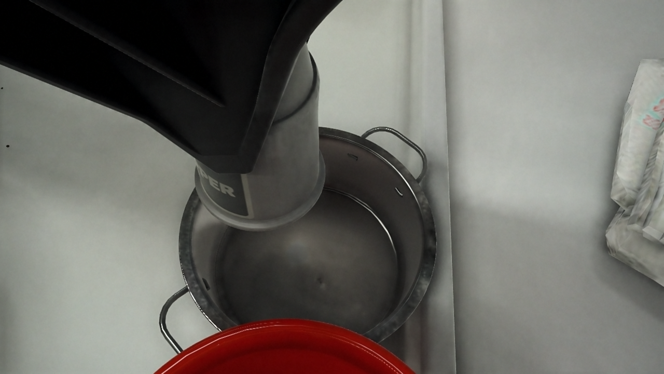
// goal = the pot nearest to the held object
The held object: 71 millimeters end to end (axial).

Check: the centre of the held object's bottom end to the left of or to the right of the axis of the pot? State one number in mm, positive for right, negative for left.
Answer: -16
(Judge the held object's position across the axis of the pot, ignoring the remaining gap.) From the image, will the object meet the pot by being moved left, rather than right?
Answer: No
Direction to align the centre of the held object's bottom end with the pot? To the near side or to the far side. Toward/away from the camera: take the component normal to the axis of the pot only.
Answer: Near side
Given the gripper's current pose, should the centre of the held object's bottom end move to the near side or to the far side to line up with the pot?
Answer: Near side
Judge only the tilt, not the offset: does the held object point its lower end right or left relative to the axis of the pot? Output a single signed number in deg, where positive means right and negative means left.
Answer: 0
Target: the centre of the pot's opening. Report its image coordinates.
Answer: [309, 227]
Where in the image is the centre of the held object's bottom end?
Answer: [261, 174]
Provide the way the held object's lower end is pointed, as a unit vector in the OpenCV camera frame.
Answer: [-0.06, 0.50, 0.86]
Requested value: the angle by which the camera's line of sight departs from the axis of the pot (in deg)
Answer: 25°
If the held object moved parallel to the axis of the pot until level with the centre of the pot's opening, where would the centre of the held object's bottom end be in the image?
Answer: [265, 200]
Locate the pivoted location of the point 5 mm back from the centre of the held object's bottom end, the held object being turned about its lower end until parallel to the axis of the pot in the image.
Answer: [260, 166]
